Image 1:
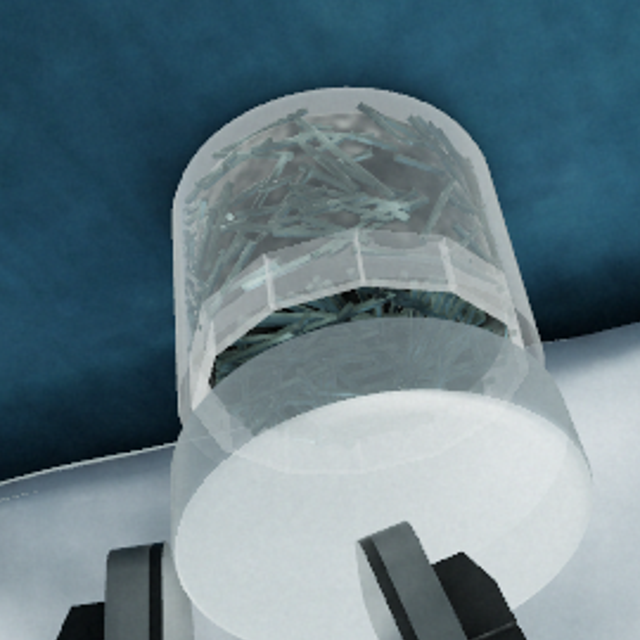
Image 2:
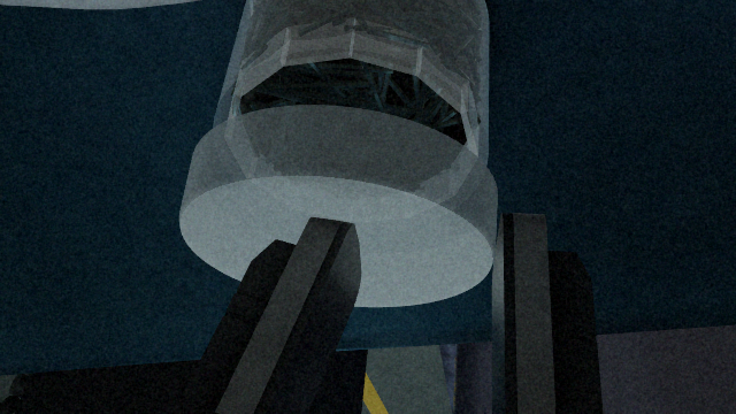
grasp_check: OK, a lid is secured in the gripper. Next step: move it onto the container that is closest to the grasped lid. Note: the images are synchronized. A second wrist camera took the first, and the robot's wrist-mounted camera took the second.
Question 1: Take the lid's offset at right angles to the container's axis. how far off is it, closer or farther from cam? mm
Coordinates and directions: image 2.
closer, 1.9 mm
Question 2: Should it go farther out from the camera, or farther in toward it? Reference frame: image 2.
Farther out from the camera, 1.9 mm.
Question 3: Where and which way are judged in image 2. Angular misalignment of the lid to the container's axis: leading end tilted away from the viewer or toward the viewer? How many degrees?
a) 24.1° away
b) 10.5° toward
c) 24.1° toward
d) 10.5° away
b
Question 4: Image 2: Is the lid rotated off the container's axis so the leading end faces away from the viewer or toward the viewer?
Toward
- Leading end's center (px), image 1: (374, 467)
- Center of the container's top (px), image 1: (363, 388)
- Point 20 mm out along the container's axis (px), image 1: (384, 516)
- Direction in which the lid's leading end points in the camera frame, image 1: [-0.16, -0.64, 0.75]
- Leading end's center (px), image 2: (344, 190)
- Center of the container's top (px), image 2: (350, 147)
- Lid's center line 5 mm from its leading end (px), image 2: (340, 215)
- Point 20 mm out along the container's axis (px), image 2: (338, 234)
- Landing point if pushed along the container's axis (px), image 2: (350, 141)
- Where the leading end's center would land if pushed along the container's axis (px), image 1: (362, 395)
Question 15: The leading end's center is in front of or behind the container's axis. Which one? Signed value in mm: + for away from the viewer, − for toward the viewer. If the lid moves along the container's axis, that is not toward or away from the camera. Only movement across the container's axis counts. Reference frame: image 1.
+1.9
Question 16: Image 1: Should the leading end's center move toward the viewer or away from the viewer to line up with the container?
Toward
